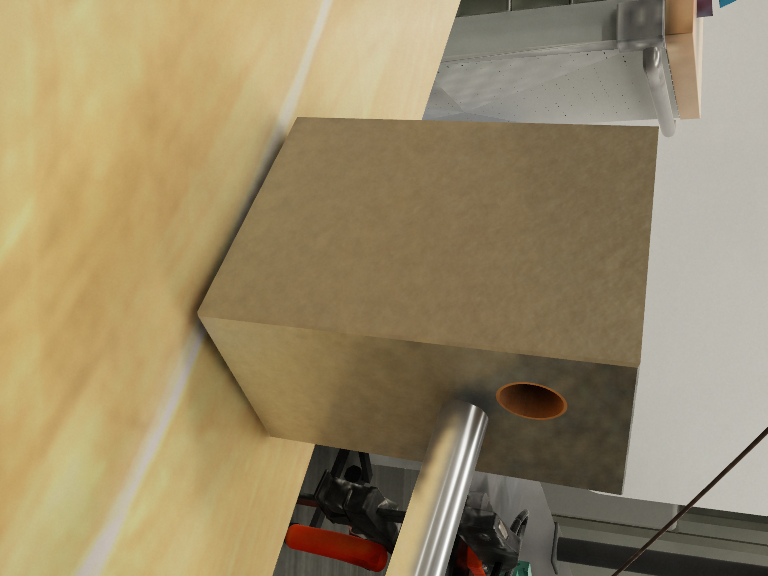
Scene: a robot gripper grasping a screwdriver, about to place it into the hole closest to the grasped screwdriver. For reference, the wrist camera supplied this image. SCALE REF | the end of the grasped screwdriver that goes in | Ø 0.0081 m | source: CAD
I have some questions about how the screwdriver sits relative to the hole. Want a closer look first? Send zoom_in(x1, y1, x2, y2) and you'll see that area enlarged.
zoom_in(310, 296, 590, 576)
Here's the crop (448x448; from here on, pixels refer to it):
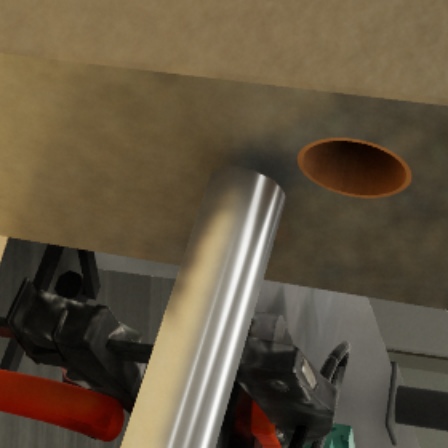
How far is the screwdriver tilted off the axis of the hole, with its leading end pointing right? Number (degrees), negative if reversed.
4
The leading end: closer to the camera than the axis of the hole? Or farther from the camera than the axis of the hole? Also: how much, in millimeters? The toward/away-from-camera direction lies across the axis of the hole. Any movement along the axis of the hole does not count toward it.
4 mm farther
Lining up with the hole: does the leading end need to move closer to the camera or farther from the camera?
Closer
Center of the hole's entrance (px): (353,168)
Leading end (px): (248,184)
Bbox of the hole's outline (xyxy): [302, 140, 406, 195]
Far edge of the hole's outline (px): (347,193)
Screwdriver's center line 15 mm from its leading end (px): (207,320)
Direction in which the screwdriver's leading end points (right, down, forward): [0.32, -0.76, 0.56]
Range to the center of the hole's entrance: 12.4 cm
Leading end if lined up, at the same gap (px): (350,186)
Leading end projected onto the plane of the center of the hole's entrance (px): (252,167)
